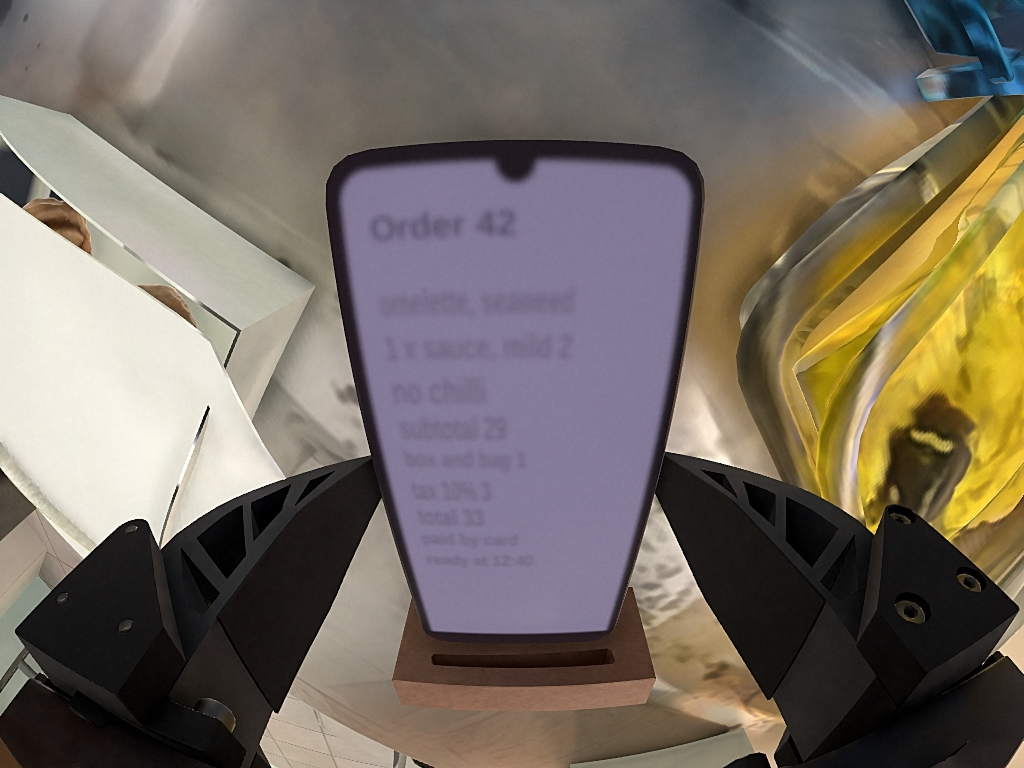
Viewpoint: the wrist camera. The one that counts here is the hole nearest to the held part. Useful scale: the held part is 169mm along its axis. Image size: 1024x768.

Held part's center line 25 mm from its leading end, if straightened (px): [518, 599]
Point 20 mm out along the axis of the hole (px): [522, 632]
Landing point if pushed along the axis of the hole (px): [518, 654]

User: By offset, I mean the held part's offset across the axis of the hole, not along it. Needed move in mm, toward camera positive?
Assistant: 2.7 mm

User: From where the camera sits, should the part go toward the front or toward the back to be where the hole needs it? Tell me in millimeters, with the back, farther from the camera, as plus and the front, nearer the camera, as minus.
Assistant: -2.7 mm
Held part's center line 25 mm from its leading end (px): [518, 607]
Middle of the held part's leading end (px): [518, 638]

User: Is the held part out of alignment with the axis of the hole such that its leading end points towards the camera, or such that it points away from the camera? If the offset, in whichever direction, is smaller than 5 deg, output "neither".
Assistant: Away

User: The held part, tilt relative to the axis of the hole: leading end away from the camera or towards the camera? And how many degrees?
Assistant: 9 deg away
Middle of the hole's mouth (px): [522, 659]
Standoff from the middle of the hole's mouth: 12.3 mm
